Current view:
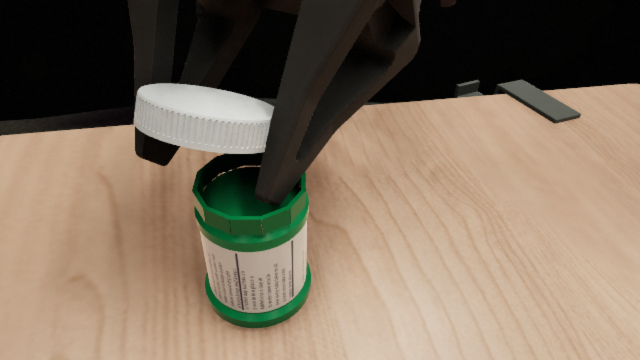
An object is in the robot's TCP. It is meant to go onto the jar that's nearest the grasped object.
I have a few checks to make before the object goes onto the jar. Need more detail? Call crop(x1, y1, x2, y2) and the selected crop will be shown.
crop(60, 0, 360, 300)
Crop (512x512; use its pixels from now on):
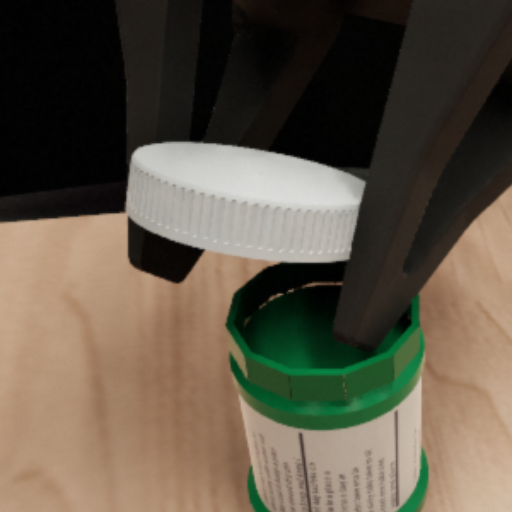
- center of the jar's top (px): [325, 308]
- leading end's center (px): [253, 223]
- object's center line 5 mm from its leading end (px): [257, 195]
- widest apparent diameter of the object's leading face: 247 px
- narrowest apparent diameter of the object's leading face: 62 px
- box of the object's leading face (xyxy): [125, 190, 370, 262]
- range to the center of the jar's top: 14.9 cm
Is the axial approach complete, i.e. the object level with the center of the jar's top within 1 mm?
no
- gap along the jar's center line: 16.0 mm
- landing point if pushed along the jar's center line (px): [263, 296]
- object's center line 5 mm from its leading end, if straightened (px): [249, 198]
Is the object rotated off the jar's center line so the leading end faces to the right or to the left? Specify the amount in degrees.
14.6° left
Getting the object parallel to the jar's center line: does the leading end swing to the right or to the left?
right
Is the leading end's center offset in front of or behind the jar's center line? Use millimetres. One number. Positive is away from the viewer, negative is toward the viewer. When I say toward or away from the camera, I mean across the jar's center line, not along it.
5.7
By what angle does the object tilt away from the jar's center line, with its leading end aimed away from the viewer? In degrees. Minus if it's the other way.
-18.2
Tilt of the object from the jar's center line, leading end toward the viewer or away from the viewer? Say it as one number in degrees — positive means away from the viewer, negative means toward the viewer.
-18.2
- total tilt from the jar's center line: 23.1°
